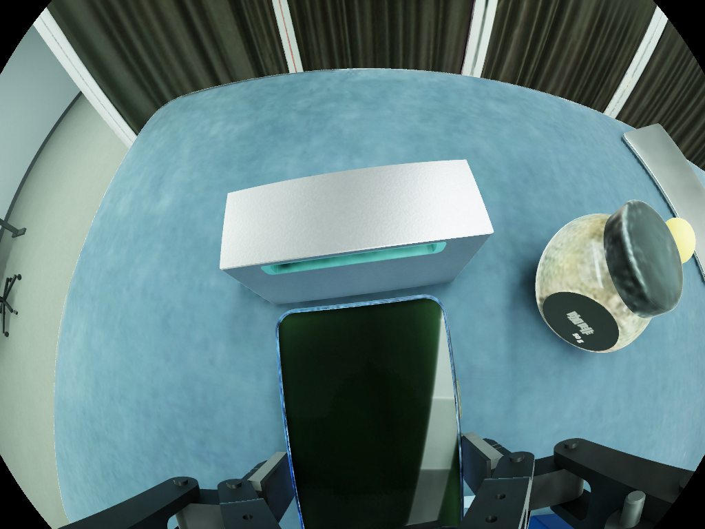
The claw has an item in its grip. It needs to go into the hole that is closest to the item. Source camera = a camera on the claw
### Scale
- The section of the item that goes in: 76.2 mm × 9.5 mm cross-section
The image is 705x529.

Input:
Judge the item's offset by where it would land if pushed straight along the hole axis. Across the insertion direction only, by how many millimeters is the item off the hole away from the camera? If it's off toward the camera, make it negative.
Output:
+2.0 mm

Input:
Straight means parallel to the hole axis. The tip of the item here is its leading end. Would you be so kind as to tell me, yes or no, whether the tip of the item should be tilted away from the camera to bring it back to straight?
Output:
Yes
